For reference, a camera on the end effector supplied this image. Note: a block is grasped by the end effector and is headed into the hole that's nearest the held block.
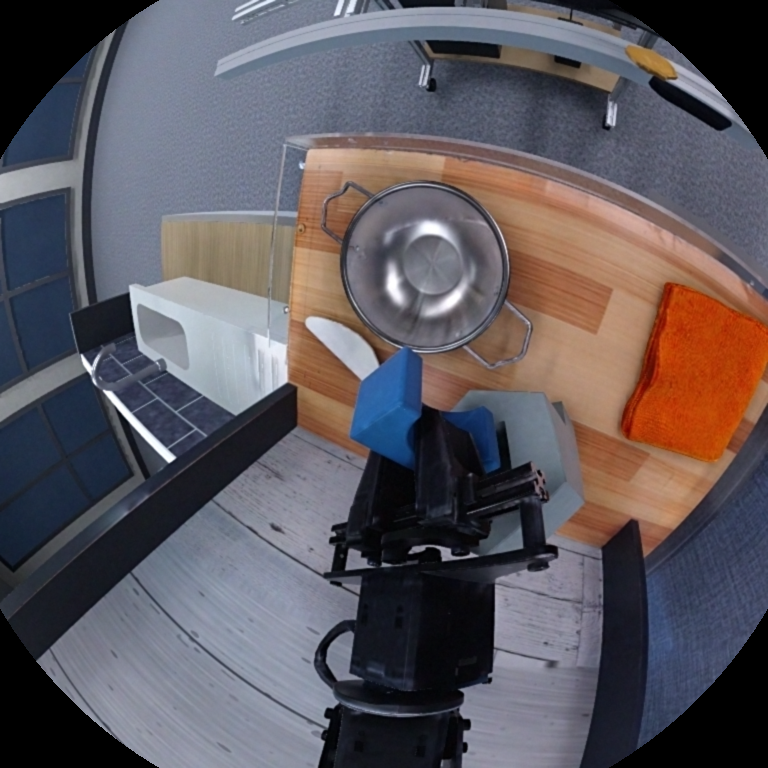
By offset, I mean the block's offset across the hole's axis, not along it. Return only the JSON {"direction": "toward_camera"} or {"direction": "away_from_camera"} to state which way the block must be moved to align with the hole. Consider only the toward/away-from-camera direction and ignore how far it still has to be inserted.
{"direction": "toward_camera"}
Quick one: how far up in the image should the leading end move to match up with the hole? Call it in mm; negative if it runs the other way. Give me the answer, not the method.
-3
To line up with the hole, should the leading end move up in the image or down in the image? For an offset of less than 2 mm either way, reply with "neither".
down
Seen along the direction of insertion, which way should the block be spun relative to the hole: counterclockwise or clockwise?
It should be spun clockwise.
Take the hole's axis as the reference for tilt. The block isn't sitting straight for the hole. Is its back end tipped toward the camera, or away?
Away
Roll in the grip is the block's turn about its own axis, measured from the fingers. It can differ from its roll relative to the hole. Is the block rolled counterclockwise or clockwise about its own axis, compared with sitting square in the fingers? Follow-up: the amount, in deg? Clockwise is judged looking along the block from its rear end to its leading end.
counterclockwise, 1°
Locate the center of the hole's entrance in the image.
x=477, y=462
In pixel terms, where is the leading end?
x=471, y=451
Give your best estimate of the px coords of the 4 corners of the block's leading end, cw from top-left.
x=446, y=437, x=493, y=413, x=502, y=467, x=448, y=489
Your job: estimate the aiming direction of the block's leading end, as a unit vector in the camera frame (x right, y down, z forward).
[0.75, 0.51, 0.43]
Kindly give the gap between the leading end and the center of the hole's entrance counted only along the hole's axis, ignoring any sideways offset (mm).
5 mm
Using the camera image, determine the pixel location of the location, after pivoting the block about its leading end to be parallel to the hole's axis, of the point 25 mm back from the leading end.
x=441, y=429
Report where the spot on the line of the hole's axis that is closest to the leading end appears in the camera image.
x=472, y=458
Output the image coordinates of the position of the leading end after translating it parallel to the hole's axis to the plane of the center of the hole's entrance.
x=477, y=455
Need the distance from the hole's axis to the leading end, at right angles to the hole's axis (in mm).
4 mm
